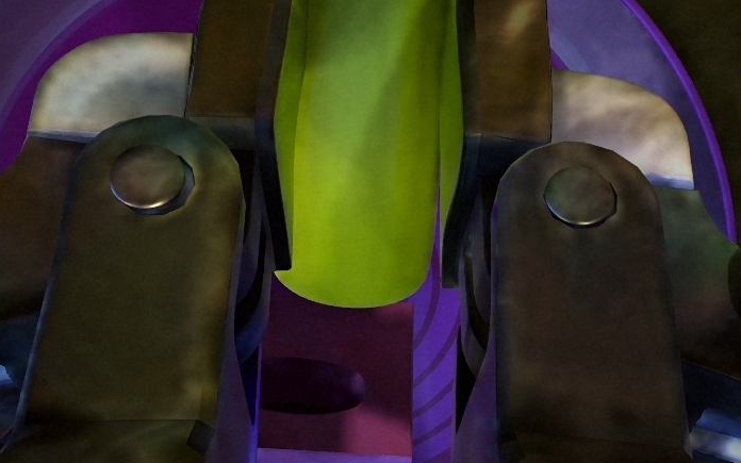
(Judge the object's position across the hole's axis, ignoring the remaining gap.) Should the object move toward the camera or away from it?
away

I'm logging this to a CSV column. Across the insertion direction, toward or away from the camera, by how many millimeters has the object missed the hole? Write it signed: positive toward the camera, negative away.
2.4

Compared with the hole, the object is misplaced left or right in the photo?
Right
